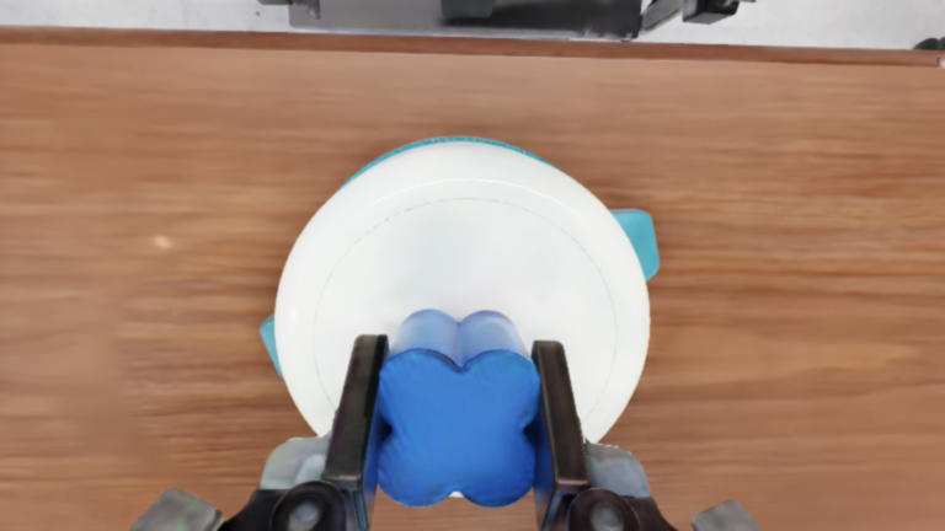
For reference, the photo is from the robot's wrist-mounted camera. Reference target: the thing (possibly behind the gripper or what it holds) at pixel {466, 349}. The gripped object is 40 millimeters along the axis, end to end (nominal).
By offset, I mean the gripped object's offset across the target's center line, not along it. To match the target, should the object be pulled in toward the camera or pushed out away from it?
Pulled in

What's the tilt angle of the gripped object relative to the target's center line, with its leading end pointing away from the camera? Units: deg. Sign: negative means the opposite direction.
+9

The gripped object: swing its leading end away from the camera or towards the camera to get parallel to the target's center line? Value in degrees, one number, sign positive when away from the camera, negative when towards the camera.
-9

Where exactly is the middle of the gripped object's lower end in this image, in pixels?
[457, 368]

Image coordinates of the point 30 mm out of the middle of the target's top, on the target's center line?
[471, 403]

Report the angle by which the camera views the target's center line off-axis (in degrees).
26°

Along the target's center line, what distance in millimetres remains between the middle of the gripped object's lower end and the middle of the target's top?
3.3 mm

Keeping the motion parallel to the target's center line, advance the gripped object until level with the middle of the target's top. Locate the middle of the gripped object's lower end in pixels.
[456, 363]
